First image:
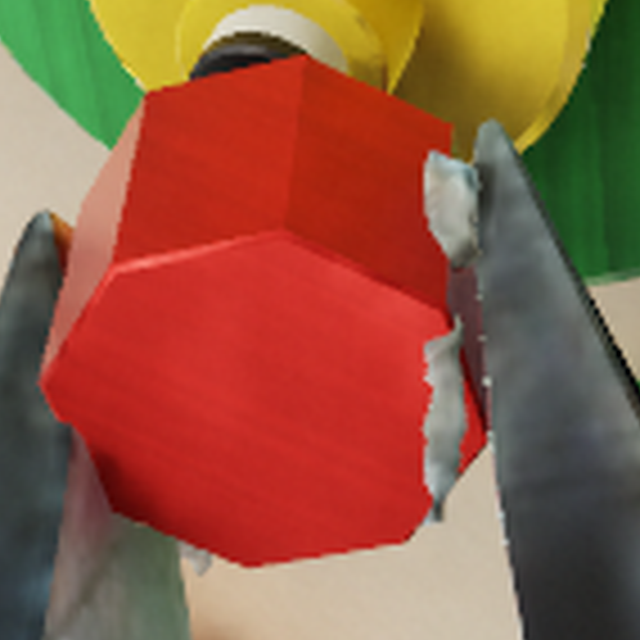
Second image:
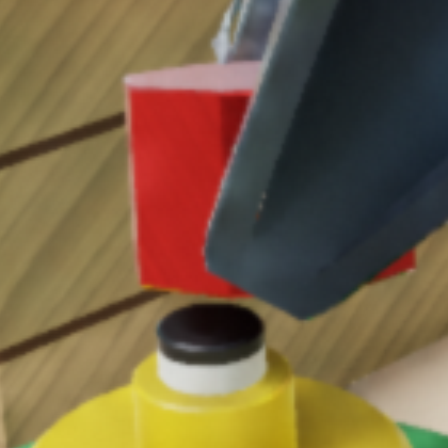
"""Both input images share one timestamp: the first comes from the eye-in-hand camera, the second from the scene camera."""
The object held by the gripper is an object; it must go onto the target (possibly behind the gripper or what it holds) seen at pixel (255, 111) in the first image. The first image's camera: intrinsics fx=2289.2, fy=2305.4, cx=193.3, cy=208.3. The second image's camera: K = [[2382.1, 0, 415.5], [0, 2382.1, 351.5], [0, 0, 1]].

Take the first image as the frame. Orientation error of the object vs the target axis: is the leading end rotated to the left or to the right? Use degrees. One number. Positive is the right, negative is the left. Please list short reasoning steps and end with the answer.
Leading end at (287, 222)
10 mm back along its center line: (272, 348)
If it were straight, that would be at (225, 350)
The difference has a component of 40.6 px to the right
At about 20.49 px/mm, that's 40.6 / 20.49 = 2.0 mm
Its tail end leans asin(2.0 / 10) = 12° that way, so its leading end points to the left
Answer: -12
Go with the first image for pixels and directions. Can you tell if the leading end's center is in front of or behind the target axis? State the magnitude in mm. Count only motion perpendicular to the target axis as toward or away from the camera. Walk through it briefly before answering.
The first image: leading end at (287, 222), target at (255, 111)
The second image: leading end at (273, 272), target at (210, 323)
Let g be the gap along the axis, d the offset away from the first image's camera, and s the offset to the right in the first image
s ≈ 4.1 mm
In the first image it looks 4.3 mm out along the axis: 0.67 g + 0.75 d - 0.02 s = 4.3
In the second image it looks 3.5 mm out along the axis: 0.9 g - 0.25 d + 0.36 s = 3.5
Solving: g = 3.1 mm, d = 3.1 mm
Answer: 3.1 mm behind
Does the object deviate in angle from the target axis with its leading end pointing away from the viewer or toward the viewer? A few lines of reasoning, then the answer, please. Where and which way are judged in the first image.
Leading end at (287, 222)
10 mm back along its center line: (272, 348)
If it were straight, that would be at (225, 350)
The difference has a component of 18.6 px toward the viewer
At about 14.0 px/mm, that's 18.6 / 14.0 = 1.3 mm
Its tail end leans asin(1.3 / 10) = 7° that way, so its leading end points away from the viewer
Answer: away
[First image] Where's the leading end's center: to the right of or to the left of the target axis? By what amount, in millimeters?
4.1 mm right
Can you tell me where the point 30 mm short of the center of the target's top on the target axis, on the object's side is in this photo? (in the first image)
(36, 525)
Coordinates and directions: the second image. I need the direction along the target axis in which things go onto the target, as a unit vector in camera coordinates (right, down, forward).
[0.01, 0.89, 0.45]
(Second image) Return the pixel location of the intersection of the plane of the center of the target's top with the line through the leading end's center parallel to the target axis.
(274, 311)
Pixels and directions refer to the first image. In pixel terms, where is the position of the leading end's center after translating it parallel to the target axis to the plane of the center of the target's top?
(305, 185)
